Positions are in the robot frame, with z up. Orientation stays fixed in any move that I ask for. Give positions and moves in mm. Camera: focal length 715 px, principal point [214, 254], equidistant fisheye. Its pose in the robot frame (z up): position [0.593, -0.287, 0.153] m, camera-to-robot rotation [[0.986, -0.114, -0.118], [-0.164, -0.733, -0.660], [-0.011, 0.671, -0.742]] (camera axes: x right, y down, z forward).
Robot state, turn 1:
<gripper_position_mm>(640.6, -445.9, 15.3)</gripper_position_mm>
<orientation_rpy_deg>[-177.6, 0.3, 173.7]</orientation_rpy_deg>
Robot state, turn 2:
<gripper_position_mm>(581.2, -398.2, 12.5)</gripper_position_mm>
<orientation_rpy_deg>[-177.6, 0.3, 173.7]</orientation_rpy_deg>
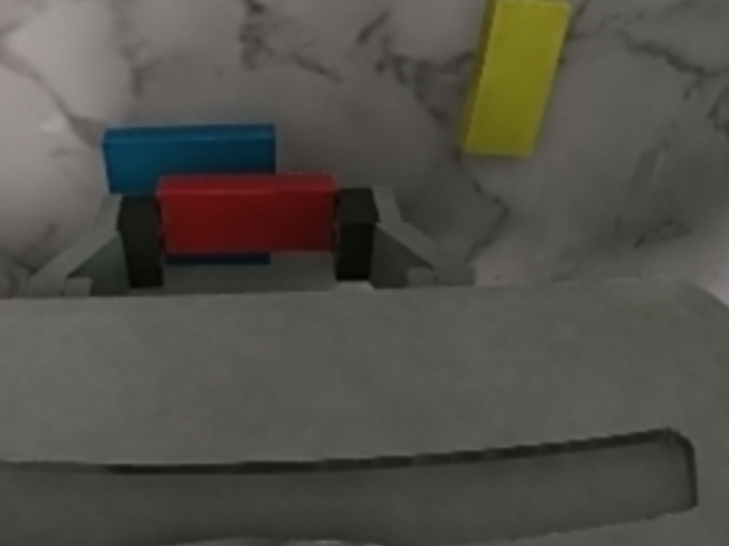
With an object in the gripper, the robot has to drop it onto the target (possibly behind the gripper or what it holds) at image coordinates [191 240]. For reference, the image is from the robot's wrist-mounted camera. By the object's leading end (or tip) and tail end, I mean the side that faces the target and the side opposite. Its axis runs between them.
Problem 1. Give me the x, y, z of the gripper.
(581.2, -398.2, 12.5)
